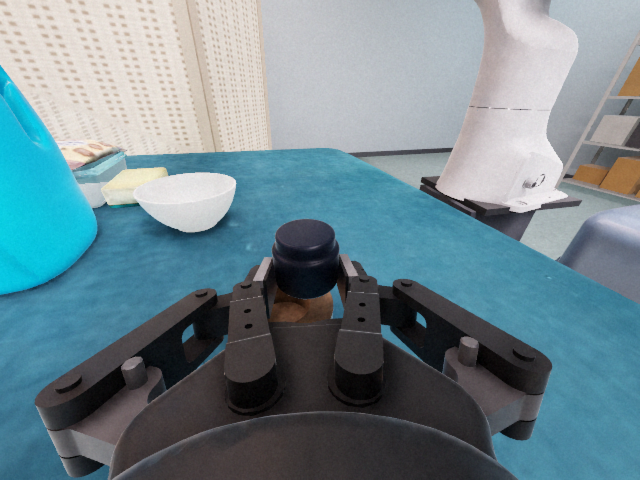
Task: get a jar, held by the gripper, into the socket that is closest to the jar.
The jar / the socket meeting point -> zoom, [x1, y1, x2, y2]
[230, 160, 420, 350]
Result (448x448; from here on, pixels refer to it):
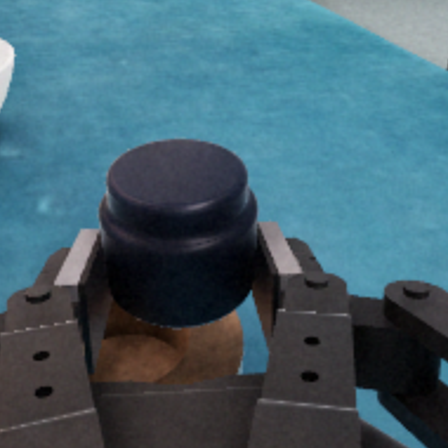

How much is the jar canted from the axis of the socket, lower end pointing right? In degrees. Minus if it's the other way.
+2

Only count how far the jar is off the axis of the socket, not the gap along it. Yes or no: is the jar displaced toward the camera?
Yes

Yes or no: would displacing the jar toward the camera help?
No
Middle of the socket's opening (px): (122, 335)
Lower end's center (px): (181, 277)
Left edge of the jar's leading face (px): (108, 283)
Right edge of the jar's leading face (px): (252, 272)
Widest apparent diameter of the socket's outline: 137 px
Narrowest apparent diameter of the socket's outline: 99 px
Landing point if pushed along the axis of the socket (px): (182, 345)
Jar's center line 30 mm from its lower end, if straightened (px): (180, 184)
